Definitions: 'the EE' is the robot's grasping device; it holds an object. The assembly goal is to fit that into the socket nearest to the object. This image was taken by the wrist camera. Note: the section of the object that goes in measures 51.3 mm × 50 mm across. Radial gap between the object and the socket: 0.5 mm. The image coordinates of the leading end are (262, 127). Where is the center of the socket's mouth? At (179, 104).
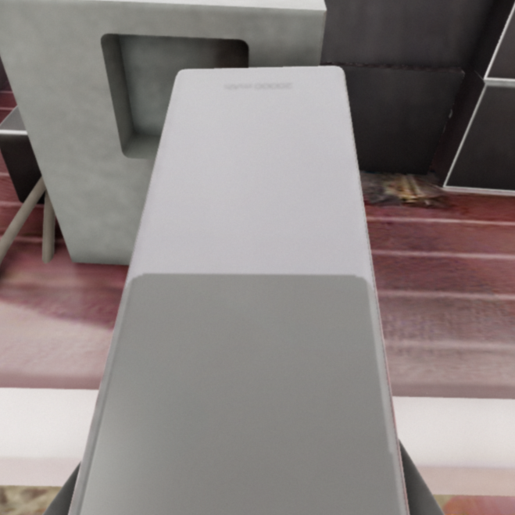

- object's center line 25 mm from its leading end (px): (260, 180)
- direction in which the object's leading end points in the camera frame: [0.04, -0.80, 0.60]
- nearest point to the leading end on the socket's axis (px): (170, 129)
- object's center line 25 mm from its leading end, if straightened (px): (259, 167)
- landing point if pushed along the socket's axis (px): (263, 102)
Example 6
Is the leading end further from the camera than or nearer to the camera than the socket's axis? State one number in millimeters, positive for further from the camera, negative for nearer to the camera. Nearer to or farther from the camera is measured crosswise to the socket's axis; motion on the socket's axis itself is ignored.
-9.7
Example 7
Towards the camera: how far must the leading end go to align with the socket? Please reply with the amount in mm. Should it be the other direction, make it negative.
-9.7
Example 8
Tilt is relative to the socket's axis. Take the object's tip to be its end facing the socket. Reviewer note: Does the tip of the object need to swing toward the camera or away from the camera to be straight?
The tip needs to swing 12° away from the camera.
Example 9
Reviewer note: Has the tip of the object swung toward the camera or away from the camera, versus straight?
The tip has swung 12° toward the camera.
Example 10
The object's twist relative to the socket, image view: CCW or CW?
CCW
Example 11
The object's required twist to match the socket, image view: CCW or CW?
CW
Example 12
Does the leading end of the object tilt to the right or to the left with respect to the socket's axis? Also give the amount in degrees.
3° left
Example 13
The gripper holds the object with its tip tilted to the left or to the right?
The tip is tilted to the left.
